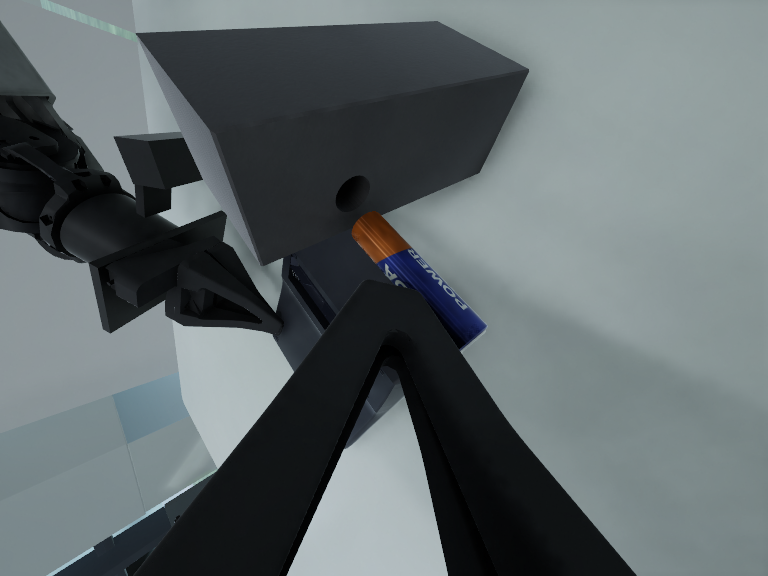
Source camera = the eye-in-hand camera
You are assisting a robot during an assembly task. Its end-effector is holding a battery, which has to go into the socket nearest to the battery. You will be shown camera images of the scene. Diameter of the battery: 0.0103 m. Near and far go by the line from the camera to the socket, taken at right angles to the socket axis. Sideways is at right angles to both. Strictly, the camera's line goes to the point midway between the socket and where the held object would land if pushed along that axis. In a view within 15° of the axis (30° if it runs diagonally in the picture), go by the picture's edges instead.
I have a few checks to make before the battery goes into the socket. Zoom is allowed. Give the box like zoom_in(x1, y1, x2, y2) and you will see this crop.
zoom_in(290, 150, 470, 330)
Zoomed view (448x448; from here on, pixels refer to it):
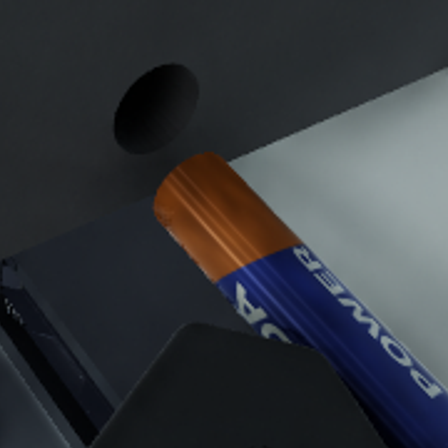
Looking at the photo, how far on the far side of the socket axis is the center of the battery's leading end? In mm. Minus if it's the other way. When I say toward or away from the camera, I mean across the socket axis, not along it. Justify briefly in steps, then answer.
Leading end at [183, 181], socket at [157, 111]
Gap along the axis ≈ 5.1 mm
Pushed straight in, it lands at [158, 155]
Its miss has a component of 31.0 px farther from the camera
Scale that way ≈ 5.51 px/mm
Offset = 31.0 / 5.51 = 5.6 mm
So: 5.6
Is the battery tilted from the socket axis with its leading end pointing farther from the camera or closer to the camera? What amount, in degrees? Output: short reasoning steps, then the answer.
Leading end at [183, 181]
30 mm back along its center line: [354, 367]
If it were straight, that would be at [355, 365]
The difference has a component of 0.5 px farther from the camera
At about 2.2 px/mm, that's 0.5 / 2.2 = 0.2 mm
Its rear end leans asin(0.2 / 30) = 0° that way
So: 0°
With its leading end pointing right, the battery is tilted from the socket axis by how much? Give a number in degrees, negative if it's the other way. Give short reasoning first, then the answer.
Leading end at [183, 181]
30 mm back along its center line: [354, 367]
If it were straight, that would be at [355, 365]
The difference has a component of 2.7 px left
At about 9.89 px/mm, that's 2.7 / 9.89 = 0.3 mm
Its rear end leans asin(0.3 / 30) = 1° that way, so its leading end points right
So: 1
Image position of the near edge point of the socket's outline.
[132, 83]
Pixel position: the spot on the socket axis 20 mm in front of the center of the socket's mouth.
[270, 226]
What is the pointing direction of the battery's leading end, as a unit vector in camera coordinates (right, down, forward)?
[-0.61, -0.71, 0.35]
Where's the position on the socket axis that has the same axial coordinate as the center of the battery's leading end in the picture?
[184, 138]
